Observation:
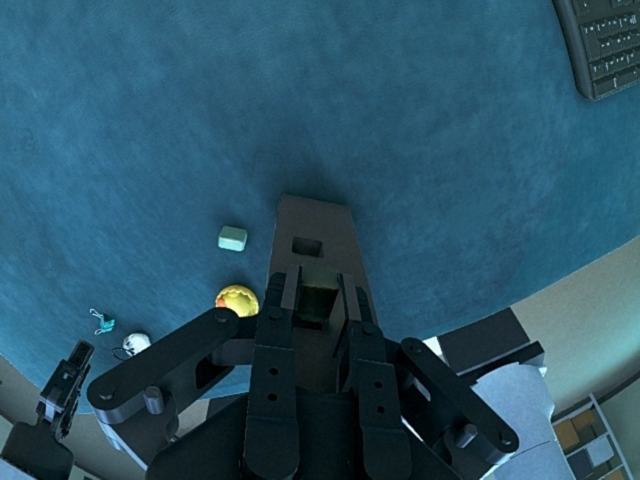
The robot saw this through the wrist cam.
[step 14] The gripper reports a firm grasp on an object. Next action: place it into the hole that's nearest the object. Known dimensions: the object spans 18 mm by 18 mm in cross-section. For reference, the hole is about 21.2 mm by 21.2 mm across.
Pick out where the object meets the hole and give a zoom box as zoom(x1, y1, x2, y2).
zoom(270, 260, 370, 360)
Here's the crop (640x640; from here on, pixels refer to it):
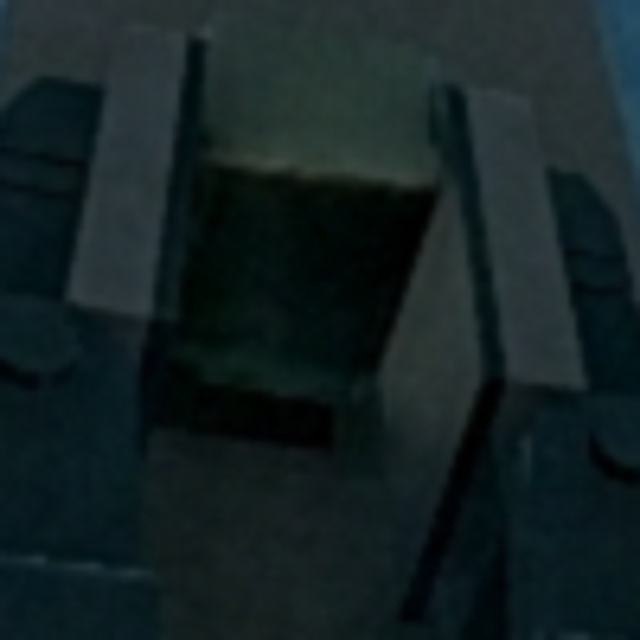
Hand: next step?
Turn the object 2.9° anticlockwise, as seen from its rear end. Then guide it straight in.
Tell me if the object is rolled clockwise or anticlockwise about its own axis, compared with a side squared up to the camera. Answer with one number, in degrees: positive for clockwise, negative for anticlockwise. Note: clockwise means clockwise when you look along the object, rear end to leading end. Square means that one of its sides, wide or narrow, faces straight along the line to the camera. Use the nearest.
-9.2
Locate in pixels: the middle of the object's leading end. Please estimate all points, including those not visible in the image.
(260, 315)
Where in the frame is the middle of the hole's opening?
(248, 343)
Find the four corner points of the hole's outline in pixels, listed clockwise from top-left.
(122, 234), (369, 271), (384, 458), (113, 421)
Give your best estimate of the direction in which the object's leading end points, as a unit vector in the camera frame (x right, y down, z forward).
[-0.22, 0.83, 0.51]
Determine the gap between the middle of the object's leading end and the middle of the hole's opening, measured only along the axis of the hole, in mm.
2.8
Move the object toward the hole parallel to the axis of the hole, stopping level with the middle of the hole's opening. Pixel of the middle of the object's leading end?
(252, 339)
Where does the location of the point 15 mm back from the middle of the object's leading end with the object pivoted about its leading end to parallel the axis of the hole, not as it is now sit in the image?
(302, 177)
